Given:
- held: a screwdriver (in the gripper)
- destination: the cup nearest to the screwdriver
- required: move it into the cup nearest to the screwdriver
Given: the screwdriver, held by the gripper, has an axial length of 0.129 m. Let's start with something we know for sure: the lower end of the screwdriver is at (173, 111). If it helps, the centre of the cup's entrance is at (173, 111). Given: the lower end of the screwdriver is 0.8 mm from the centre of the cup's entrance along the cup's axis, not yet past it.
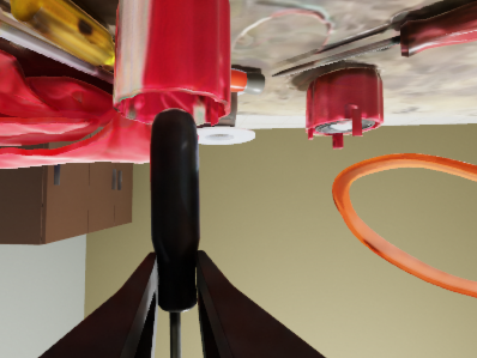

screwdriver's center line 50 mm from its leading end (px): (176, 229)
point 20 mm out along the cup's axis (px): (172, 156)
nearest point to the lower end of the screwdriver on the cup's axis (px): (173, 113)
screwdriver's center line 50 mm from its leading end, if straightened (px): (172, 229)
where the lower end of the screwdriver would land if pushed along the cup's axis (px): (173, 109)
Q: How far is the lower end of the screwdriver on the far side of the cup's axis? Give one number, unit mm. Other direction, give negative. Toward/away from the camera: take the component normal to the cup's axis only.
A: -2.3
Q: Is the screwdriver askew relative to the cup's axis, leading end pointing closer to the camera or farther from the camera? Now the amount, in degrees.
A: farther, 1°
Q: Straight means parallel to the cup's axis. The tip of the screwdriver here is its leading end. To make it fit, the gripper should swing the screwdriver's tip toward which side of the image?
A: Right
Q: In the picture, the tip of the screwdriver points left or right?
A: left
